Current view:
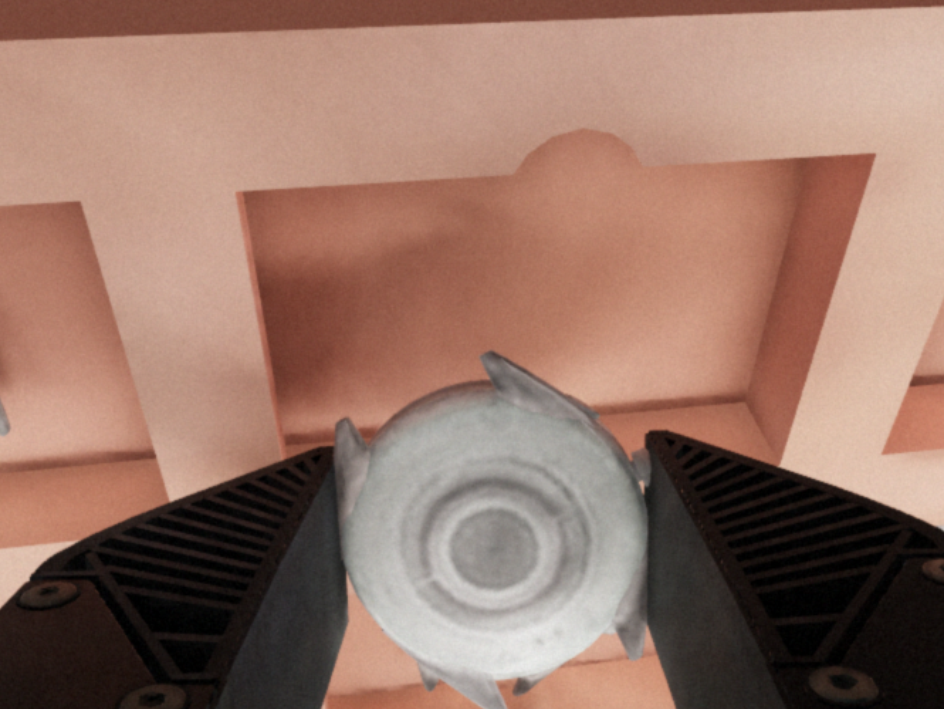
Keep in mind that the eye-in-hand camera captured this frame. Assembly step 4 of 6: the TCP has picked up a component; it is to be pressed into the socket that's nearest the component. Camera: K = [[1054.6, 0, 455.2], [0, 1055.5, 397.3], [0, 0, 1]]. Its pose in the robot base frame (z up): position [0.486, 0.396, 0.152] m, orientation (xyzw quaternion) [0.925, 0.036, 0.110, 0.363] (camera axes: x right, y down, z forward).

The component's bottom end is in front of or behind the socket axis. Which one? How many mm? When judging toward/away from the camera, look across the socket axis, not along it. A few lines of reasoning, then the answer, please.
Leading end at (493, 518), socket at (555, 352)
Gap along the axis ≈ 16.6 mm
Pushed straight in, it lands at (471, 435)
Its miss has a component of 54.0 px away from the viewer
Scale that way ≈ 4.74 px/mm
Offset = 54.0 / 4.74 = 11.4 mm
Answer: Behind, 11.4 mm
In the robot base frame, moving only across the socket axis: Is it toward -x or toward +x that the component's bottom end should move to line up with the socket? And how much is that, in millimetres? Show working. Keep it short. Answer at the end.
Move to the right ≈ 15.6 mm, along [0.92, 0.40, 0.00]
Move away from the viewer ≈ -11.4 mm, along [0.40, -0.92, 0.00]
x: 15.6 × 0.92 + -11.4 × 0.4 = 9.8 mm
Answer: +x, 9.8 mm
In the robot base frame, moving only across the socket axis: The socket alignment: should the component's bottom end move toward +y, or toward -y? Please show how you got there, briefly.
Move to the right ≈ 15.6 mm, along [0.92, 0.40, 0.00]
Move away from the viewer ≈ -11.4 mm, along [0.40, -0.92, 0.00]
y: 15.6 × 0.4 + -11.4 × -0.92 = 16.7 mm
Answer: +y
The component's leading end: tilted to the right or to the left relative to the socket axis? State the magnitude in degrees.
Right, 4°
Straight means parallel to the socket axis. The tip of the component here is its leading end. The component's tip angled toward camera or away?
away
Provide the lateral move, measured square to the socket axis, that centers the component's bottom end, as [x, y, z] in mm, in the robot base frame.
[9.9, 16.7, 0.0]
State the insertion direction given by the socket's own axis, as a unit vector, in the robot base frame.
[0.00, 0.00, -1.00]
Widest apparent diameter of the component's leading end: 294 px
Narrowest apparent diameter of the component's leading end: 270 px
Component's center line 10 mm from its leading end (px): (493, 548)
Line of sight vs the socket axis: 44°
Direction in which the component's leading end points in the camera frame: [0.02, -0.29, 0.96]
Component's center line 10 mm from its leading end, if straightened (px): (508, 574)
